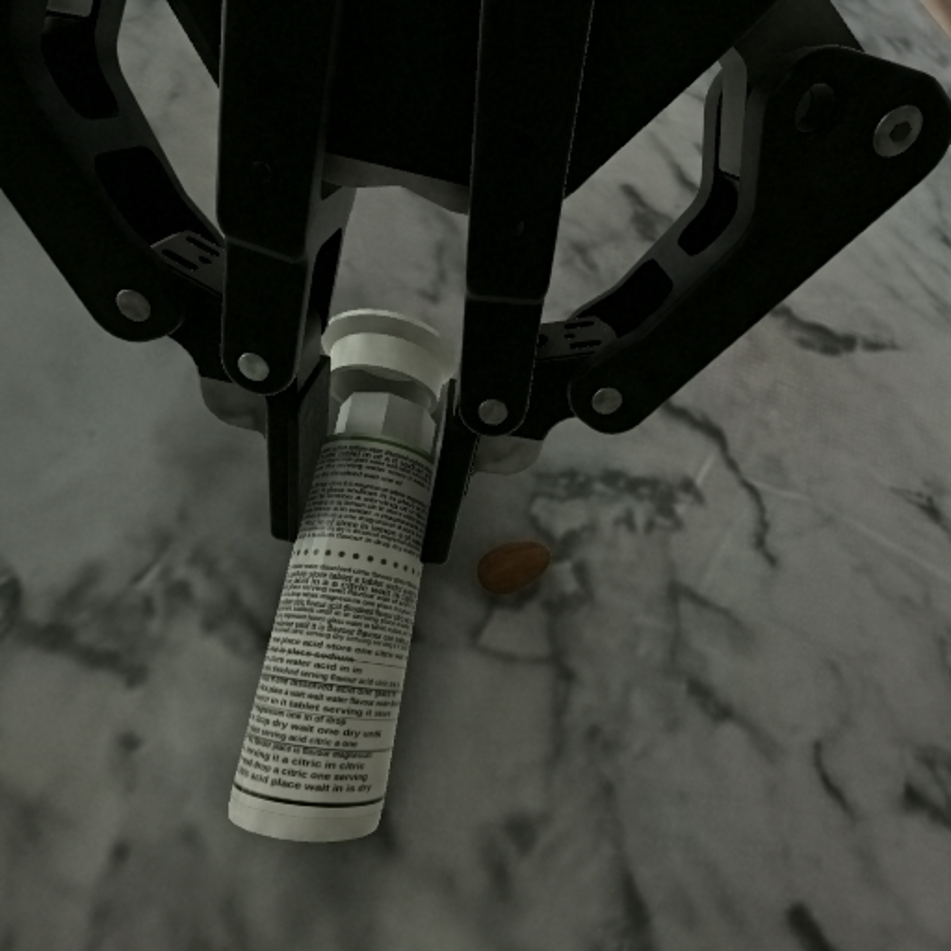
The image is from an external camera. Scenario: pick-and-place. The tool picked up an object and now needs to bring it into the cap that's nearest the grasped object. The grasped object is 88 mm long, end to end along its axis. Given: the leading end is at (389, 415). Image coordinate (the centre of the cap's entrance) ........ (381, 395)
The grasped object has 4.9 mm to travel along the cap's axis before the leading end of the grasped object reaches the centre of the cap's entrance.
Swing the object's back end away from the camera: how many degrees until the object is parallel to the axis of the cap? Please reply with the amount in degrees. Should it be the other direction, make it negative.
1

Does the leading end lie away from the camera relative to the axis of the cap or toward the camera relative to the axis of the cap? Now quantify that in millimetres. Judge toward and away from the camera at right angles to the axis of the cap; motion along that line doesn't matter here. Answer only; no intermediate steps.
away, 0.2 mm
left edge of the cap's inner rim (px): (331, 383)
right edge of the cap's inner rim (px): (430, 406)
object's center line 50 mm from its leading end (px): (346, 618)
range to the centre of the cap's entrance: 13.8 cm
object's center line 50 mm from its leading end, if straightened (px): (348, 619)
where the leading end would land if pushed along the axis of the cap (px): (392, 397)
